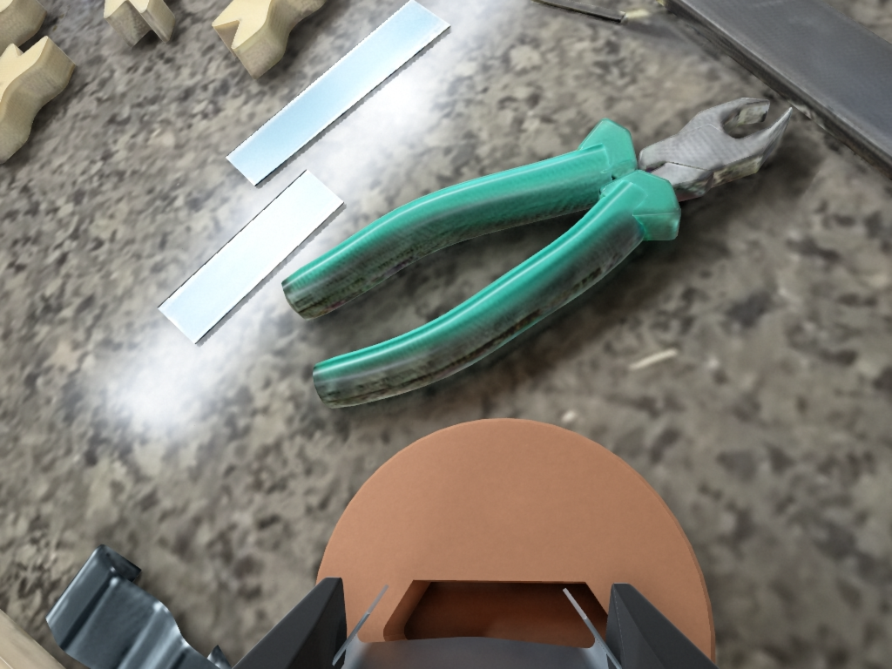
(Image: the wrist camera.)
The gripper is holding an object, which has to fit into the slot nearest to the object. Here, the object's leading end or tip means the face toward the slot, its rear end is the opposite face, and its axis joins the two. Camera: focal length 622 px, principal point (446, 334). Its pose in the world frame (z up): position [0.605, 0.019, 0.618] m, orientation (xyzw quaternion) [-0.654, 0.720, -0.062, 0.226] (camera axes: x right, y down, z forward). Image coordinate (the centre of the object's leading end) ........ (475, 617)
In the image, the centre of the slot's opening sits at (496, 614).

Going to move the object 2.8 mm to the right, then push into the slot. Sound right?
No. Tilt the object's rear end 11° to the left and 12° toward the top of the picture, pivoting on its leading end. Then make that move, and guide it straight in.
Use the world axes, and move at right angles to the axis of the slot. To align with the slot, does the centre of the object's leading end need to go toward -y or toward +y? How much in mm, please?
-y, 2.8 mm
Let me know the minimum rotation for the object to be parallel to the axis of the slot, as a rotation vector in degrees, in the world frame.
[-11, 12, 0]
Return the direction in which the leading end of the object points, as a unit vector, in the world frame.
[0.21, 0.19, -0.96]
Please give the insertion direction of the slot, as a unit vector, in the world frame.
[0.00, 0.00, -1.00]
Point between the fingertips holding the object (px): (475, 609)
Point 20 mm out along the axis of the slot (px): (477, 616)
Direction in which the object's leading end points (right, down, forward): [0.04, 0.20, 0.98]
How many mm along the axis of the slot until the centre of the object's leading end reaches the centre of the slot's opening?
Unclear when looking along the axis: roughly 0 to 14 mm. A look from the side would settle it.
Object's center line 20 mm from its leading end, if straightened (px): (450, 620)
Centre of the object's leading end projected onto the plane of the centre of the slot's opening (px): (483, 616)
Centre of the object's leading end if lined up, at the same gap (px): (489, 615)
